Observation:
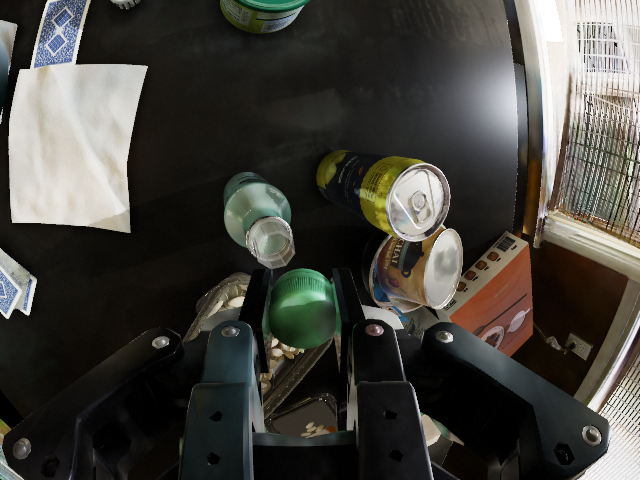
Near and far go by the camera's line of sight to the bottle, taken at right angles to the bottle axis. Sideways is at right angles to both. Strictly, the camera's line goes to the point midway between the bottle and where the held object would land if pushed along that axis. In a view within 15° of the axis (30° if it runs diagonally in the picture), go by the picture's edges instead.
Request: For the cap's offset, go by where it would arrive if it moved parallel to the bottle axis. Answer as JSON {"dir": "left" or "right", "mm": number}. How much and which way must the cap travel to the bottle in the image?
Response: {"dir": "left", "mm": 0.8}
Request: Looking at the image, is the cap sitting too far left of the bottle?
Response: No
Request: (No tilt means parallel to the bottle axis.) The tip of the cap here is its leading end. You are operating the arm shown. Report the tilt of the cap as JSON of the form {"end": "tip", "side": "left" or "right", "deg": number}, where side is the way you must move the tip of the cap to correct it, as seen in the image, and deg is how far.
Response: {"end": "tip", "side": "left", "deg": 15}
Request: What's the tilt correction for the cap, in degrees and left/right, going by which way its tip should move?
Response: 15° left
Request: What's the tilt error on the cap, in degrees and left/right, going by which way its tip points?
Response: 15° right
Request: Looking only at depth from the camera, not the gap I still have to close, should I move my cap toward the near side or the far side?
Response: Toward the near side.
